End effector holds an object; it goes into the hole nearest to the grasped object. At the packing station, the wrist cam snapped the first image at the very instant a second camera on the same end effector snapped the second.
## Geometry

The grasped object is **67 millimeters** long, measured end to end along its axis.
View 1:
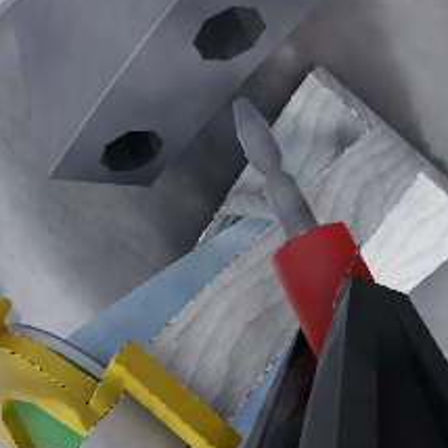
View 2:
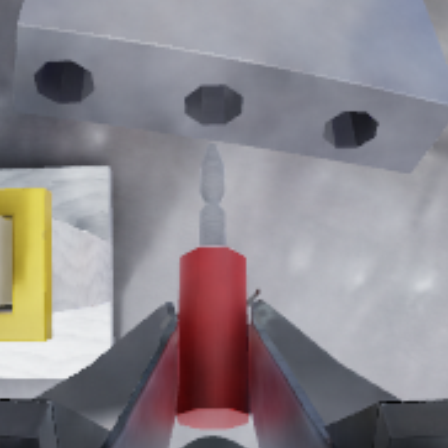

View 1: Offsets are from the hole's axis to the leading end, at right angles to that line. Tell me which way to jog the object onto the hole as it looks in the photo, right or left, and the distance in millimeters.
Right, 4.2 millimeters

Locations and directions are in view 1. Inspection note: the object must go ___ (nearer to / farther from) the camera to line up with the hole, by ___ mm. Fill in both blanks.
Farther from, 2.7 mm

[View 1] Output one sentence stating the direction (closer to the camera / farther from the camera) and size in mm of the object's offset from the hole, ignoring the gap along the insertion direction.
The object is 2.7 mm closer to the camera.
